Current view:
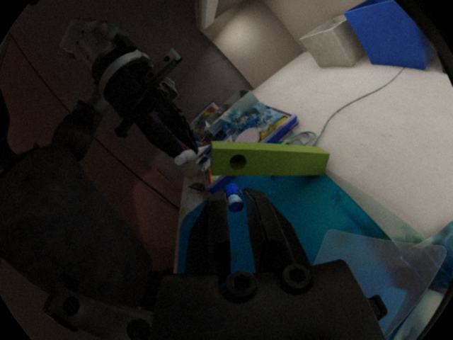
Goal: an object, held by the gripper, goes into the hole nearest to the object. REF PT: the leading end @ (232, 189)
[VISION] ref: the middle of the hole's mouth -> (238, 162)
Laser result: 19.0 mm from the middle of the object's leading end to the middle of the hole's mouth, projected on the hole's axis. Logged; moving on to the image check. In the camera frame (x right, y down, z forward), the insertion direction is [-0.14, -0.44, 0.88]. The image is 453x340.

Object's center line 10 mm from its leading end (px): (234, 198)
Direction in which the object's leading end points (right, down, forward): [-0.10, -0.41, 0.91]
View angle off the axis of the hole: 27°
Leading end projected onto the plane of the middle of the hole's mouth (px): (227, 176)
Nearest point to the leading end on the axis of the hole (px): (243, 174)
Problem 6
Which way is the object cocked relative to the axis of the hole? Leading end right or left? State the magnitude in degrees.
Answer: 1° right
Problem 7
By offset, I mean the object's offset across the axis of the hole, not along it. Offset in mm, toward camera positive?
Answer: -7.6 mm
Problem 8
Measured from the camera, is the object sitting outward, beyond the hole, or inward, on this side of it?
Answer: Outward
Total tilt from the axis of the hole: 3°
